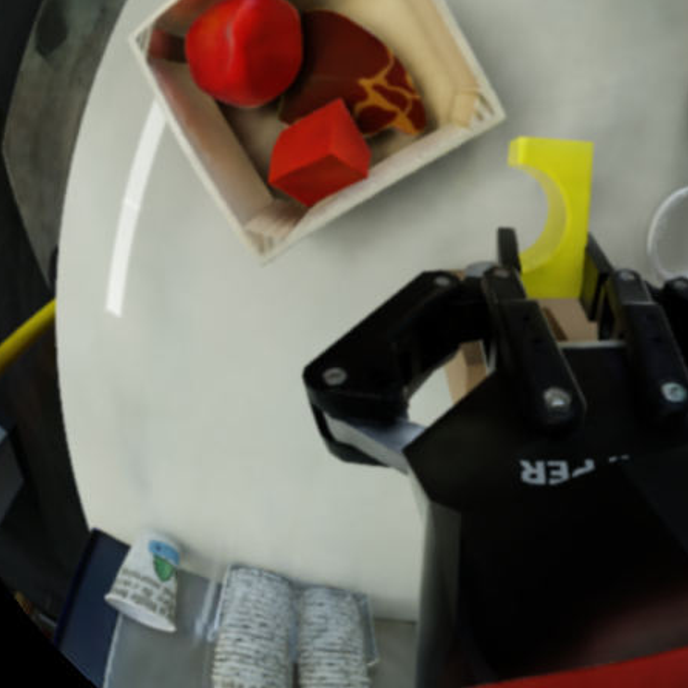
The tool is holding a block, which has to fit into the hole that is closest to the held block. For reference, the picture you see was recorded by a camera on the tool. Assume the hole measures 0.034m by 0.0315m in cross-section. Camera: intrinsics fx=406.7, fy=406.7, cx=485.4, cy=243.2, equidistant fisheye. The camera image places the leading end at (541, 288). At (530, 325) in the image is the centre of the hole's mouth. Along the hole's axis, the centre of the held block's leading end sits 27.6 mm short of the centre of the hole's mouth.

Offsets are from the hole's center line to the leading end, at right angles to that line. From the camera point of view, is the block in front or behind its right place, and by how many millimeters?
In front, 15.0 mm

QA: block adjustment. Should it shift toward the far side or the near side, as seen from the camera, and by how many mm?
Far side, 15.0 mm

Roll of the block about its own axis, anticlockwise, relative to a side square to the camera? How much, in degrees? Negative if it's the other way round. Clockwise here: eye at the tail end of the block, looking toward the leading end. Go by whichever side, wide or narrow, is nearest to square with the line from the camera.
12

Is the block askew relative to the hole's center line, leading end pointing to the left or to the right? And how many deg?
1 degree right

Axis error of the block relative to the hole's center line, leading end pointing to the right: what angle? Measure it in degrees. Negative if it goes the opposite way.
1

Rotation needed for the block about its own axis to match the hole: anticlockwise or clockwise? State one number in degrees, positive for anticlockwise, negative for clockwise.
11

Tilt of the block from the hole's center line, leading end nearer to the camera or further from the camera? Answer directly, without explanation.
Nearer

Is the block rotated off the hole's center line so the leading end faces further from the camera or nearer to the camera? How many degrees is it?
10 degrees nearer
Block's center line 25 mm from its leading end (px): (546, 229)
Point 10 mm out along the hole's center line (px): (532, 307)
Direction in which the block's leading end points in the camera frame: [-0.05, 0.99, 0.15]
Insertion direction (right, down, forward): [-0.04, 0.95, 0.32]
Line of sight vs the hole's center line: 60 degrees
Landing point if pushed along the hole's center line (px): (535, 342)
